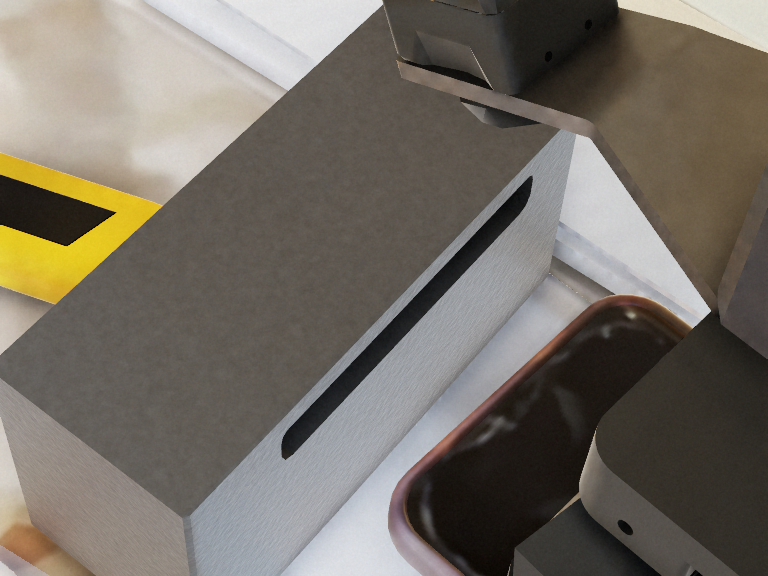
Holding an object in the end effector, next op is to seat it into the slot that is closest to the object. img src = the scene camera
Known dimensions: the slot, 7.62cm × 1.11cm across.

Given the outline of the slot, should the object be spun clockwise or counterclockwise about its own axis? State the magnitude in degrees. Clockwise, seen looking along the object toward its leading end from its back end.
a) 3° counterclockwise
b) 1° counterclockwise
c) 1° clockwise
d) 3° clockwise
a

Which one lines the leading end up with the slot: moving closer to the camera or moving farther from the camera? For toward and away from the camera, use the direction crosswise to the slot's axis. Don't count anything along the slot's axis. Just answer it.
closer

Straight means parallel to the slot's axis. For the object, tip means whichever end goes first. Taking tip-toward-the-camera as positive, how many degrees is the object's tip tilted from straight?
-2 degrees

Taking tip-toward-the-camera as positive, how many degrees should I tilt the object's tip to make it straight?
2 degrees

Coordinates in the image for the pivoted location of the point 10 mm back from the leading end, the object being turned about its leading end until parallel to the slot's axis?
(539, 423)

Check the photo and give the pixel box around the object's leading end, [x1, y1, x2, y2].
[384, 293, 600, 501]

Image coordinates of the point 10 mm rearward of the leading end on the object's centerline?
(537, 426)

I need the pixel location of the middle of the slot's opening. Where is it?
(412, 313)

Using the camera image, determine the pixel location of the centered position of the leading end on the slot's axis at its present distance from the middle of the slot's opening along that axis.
(499, 372)

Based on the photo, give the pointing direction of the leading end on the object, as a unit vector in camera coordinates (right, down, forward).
[-0.73, -0.59, 0.35]

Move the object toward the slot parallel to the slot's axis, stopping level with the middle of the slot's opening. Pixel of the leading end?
(412, 336)

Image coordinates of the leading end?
(496, 394)

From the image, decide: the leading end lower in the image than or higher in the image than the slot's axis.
lower

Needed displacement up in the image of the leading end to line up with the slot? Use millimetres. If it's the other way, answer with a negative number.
+3.7

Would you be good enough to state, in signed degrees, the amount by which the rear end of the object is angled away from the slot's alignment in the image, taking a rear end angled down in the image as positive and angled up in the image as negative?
+4°
